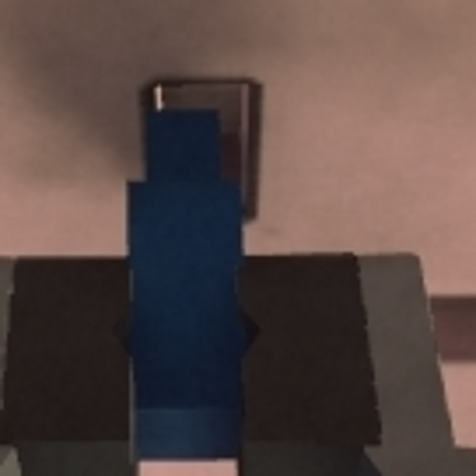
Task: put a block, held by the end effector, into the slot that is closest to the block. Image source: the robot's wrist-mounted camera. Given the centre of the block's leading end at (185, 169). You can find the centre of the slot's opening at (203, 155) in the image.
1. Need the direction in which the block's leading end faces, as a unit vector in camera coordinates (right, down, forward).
[0.02, -0.74, 0.67]

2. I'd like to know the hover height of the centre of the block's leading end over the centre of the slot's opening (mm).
3 mm

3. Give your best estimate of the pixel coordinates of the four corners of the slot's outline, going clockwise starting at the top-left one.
(154, 87), (250, 85), (246, 216), (162, 216)

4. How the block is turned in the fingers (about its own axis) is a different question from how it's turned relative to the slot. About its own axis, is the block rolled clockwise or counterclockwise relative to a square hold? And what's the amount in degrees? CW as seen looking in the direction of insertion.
counterclockwise, 1°

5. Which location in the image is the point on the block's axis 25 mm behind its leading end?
(191, 426)

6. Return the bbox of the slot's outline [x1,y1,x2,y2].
[154, 85, 250, 216]

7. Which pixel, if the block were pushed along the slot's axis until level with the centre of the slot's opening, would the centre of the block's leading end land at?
(185, 144)
